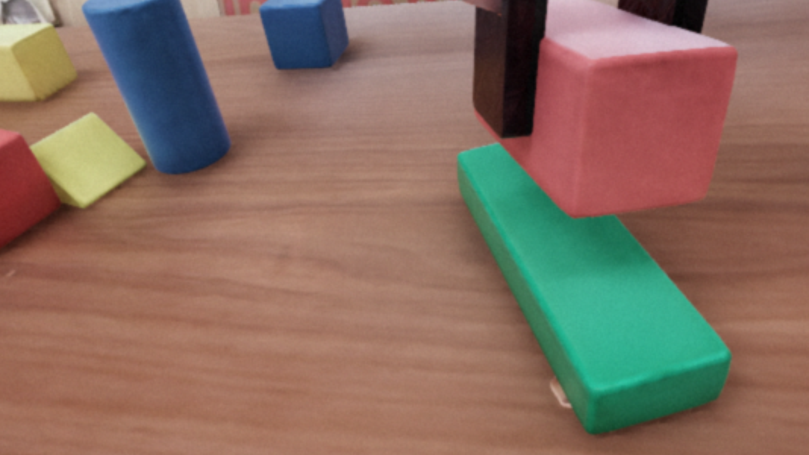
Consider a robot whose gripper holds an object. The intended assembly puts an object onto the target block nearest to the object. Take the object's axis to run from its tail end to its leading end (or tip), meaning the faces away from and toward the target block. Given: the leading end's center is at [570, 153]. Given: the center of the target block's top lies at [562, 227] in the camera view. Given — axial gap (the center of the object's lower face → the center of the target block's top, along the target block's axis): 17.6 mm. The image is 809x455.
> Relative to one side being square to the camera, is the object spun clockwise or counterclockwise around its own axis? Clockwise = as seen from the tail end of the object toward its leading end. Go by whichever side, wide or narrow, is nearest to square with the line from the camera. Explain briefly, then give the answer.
Across its leading end, its midline runs from [511, 160] to [627, 146]
Square to the camera, that would run from [507, 148] to [636, 158]
So it's rolled about 27° counterclockwise
So: counterclockwise

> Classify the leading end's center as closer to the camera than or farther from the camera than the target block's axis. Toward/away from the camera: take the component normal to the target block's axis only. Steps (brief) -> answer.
Leading end at [570, 153], target block at [562, 227]
Gap along the axis ≈ 17.6 mm
Pushed straight on, it lands at [568, 214]
Its miss has a component of 14.0 px farther from the camera
Scale that way ≈ 2.52 px/mm
Offset = 14.0 / 2.52 = 5.6 mm
So: farther

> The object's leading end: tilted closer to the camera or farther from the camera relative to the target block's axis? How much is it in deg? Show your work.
If it were straight, the object would be seen about 58° from end-on
It's seen about 68° from end-on
Its tail end leans 68 - 58 = 10° farther from the camera, so its leading end points closer to the camera
So: 10 deg closer

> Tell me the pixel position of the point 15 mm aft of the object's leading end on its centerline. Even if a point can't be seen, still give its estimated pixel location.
[576, 89]

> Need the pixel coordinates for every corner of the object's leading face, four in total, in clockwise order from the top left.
[471, 117], [571, 107], [709, 203], [569, 223]

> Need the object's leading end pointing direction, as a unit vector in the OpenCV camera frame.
[0.03, 0.88, 0.47]

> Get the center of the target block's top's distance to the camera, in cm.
14.7 cm

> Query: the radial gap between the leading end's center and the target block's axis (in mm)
5.7
